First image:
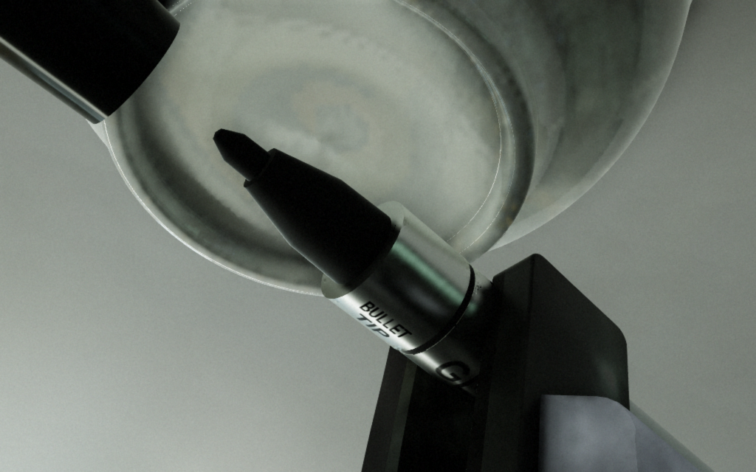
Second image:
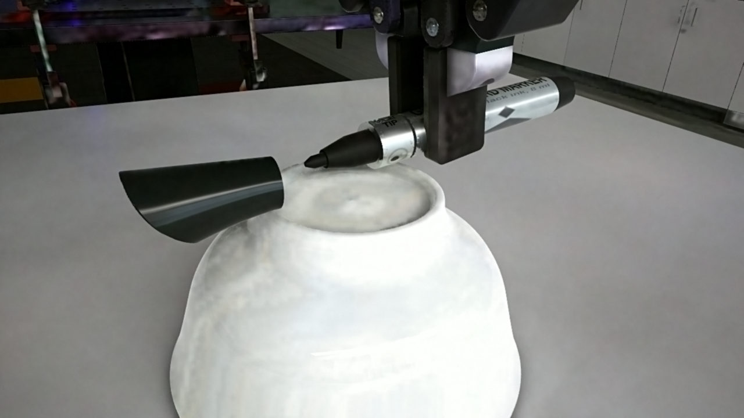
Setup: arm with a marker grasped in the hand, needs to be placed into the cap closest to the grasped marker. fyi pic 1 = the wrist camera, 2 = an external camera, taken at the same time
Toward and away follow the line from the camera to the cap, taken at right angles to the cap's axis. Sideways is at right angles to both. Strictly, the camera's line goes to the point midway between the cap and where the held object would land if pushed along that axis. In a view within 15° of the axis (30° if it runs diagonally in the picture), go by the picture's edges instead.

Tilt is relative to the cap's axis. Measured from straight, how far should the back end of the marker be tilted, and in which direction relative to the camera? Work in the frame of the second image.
3°, toward the camera
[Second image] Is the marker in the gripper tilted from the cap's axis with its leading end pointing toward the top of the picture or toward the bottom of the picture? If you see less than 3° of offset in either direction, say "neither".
down
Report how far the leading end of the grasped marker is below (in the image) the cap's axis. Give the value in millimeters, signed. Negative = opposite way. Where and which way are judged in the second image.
-3.7
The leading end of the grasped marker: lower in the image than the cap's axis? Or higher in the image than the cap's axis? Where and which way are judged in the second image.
higher
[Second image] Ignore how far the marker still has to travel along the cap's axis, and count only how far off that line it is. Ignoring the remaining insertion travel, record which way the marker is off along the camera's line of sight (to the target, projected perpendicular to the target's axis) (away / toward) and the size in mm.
Away, 1.6 mm
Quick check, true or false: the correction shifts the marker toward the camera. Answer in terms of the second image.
True
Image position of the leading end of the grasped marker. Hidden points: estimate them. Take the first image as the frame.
x=215, y=132
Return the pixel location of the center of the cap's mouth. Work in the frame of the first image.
x=135, y=71
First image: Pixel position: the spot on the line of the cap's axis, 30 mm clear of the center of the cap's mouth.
x=316, y=221
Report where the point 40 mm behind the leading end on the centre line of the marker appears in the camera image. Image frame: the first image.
x=447, y=317
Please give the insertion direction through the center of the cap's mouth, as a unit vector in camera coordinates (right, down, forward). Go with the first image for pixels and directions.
[-0.66, -0.57, -0.49]
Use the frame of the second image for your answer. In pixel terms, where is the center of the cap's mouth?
x=274, y=182
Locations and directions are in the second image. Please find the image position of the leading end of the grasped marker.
x=304, y=164
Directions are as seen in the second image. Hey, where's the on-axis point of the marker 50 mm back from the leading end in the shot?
x=431, y=128
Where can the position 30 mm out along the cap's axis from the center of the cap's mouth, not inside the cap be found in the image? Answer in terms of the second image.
x=365, y=166
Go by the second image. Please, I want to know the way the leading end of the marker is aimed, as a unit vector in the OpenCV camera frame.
[-0.83, 0.30, -0.48]
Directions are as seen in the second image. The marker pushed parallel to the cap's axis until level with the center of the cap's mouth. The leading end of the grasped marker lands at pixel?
x=270, y=170
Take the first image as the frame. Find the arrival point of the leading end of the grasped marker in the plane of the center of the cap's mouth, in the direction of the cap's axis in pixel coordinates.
x=143, y=72
